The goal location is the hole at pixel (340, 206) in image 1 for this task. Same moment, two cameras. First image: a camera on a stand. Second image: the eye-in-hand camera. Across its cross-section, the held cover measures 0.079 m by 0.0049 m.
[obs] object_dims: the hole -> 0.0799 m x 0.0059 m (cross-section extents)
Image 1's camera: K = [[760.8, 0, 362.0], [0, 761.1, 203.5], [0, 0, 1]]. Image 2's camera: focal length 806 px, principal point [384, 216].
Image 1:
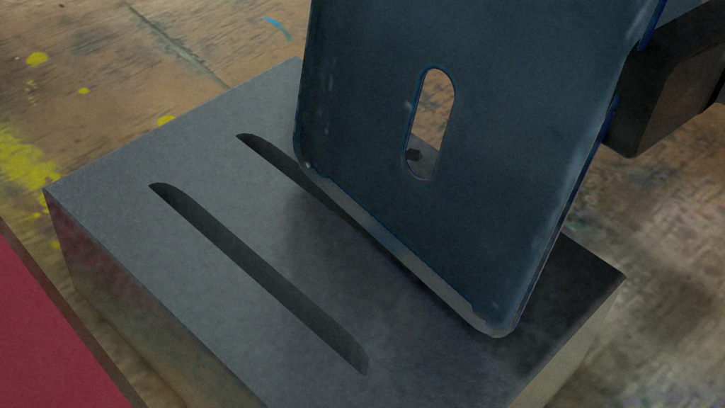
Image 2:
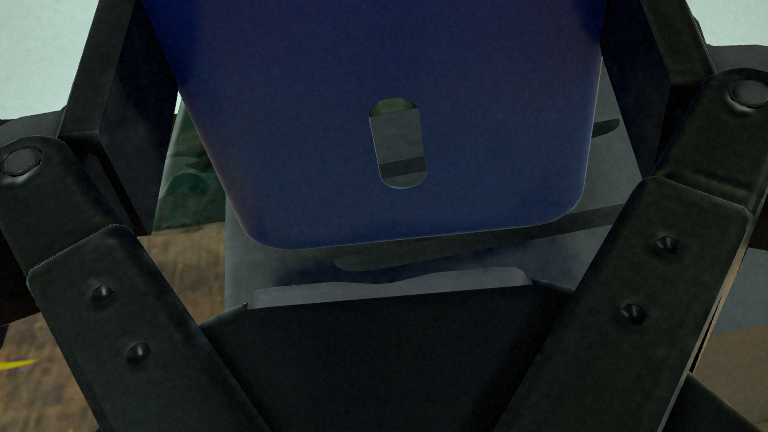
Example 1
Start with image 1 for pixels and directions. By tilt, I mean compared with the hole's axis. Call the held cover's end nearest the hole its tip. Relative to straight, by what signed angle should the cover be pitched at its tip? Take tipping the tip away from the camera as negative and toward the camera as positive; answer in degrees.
-7°
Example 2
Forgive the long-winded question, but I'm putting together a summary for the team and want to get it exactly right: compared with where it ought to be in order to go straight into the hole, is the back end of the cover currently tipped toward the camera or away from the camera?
Away
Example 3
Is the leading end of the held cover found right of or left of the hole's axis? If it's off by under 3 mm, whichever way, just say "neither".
right
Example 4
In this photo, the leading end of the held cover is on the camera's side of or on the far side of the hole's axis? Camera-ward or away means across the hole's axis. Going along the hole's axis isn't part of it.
camera's side
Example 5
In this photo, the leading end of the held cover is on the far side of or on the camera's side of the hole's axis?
camera's side
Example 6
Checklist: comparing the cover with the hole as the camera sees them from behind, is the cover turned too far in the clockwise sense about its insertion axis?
Yes
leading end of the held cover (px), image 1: [390, 243]
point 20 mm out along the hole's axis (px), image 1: [344, 151]
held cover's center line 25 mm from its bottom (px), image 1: [411, 166]
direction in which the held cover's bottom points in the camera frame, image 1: [-0.17, 0.75, 0.64]
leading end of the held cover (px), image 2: [413, 234]
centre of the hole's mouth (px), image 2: [498, 236]
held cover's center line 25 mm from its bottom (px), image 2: [403, 169]
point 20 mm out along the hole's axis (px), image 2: [495, 176]
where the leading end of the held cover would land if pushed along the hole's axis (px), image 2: [415, 244]
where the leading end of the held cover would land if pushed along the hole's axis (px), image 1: [388, 253]
